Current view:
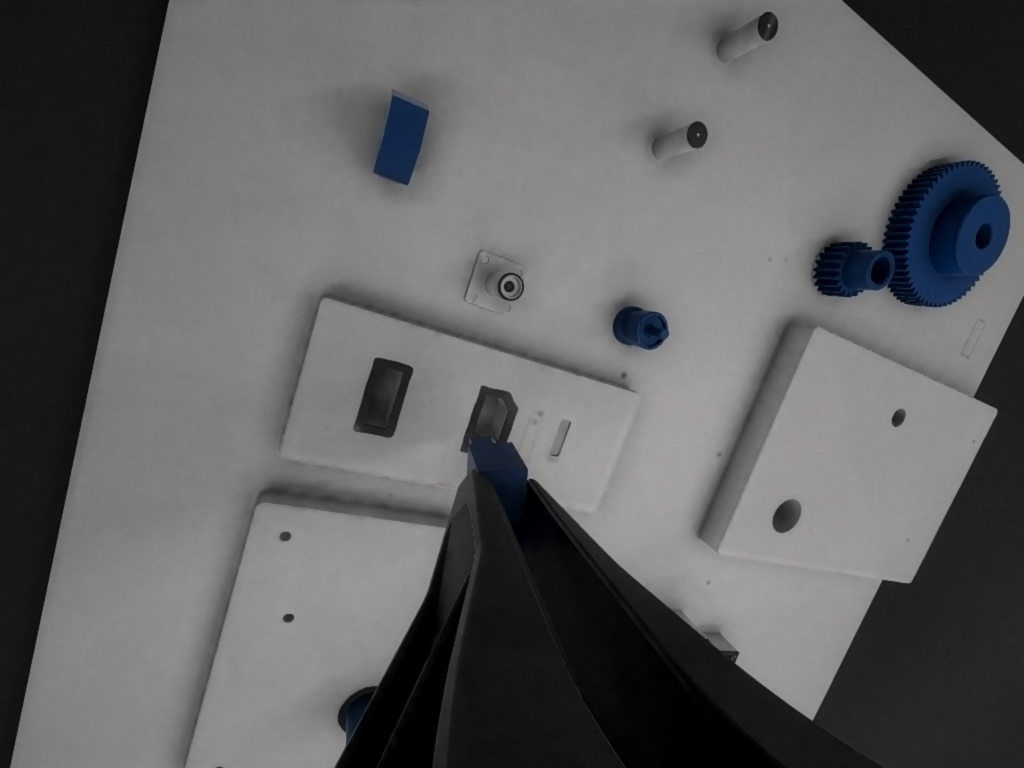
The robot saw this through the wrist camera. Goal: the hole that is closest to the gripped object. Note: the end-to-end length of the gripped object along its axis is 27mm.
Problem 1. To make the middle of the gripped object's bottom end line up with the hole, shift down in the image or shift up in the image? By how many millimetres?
Up, 3.2 mm

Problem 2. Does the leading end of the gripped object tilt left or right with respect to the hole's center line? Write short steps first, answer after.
Leading end at [481, 463]
10 mm back along its center line: [488, 478]
If it were straight, that would be at [491, 477]
The difference has a component of 3.2 px left
At about 3.58 px/mm, that's 3.2 / 3.58 = 0.9 mm
Its rear end leans asin(0.9 / 10) = 5° that way, so its leading end points right
So: Right

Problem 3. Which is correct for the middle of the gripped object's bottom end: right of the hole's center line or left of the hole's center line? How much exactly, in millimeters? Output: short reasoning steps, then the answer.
Leading end at [481, 463], hole at [491, 423]
Gap along the axis ≈ 23.3 mm
Pushed straight in, it lands at [463, 435]
Its miss has a component of 27.7 px left
Scale that way ≈ 2.87 px/mm
Offset = 27.7 / 2.87 = 9.7 mm
So: Left, 9.7 mm

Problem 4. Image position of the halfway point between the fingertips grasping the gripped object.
[495, 481]

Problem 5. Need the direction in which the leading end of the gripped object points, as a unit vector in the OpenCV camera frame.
[-0.23, -0.26, 0.94]
